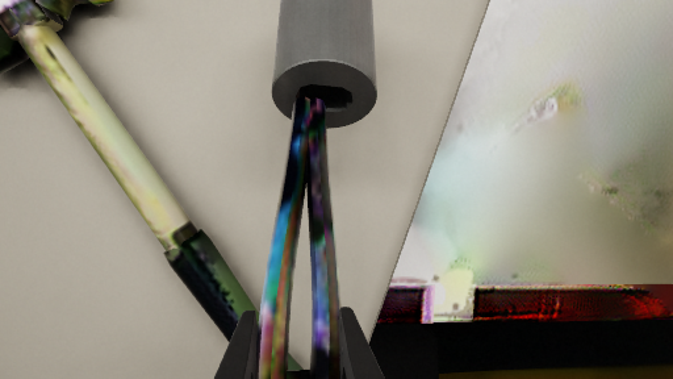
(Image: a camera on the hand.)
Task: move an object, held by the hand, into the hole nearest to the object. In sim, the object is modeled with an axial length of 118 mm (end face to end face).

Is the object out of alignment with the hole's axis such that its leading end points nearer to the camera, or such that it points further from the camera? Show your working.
If it were straight, the object would be seen about 52° from end-on
It's seen about 58° from end-on
Its rear end leans 58 - 52 = 6° further from the camera, so its leading end points nearer to the camera
Final answer: nearer

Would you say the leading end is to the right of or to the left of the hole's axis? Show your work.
Leading end at [309, 105], hole at [324, 98]
Gap along the axis ≈ 1.8 mm
Pushed straight in, it lands at [309, 101]
Its miss has a component of 14.7 px to the left
Scale that way ≈ 2.71 px/mm
Offset = 14.7 / 2.71 = 5.4 mm
Final answer: left
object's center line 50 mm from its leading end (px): [304, 239]
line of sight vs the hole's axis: 51 deg
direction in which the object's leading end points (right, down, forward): [0.01, -0.94, 0.33]
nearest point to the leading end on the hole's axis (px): [324, 103]
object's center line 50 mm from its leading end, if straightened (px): [303, 235]
